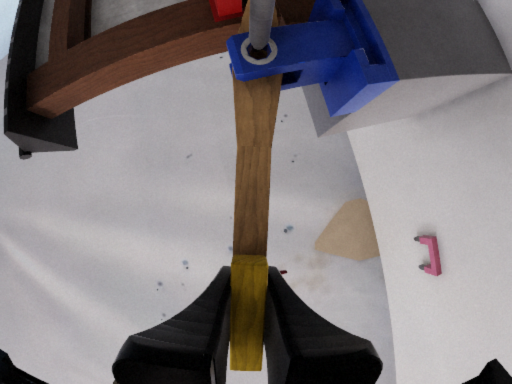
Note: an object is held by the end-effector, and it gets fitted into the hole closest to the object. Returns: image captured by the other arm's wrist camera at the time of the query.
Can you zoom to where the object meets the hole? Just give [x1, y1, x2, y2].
[210, 0, 310, 100]
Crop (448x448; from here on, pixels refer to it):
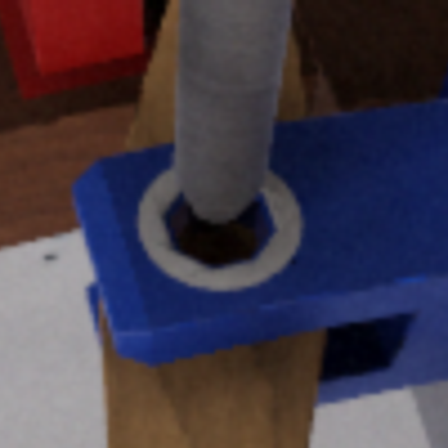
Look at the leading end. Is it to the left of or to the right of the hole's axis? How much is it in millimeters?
0.4 mm left
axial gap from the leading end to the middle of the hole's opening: 1.8 mm
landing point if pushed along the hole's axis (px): [215, 214]
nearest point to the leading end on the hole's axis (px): [220, 211]
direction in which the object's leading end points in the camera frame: [-0.04, 0.07, 1.00]
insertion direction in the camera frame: [-0.05, -0.01, 1.00]
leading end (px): [216, 204]
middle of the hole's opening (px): [219, 220]
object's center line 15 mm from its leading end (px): [226, 100]
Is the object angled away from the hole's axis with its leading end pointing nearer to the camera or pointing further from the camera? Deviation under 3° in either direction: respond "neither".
nearer
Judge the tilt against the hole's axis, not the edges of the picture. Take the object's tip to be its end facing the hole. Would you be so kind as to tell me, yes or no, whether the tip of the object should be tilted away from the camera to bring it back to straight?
Yes
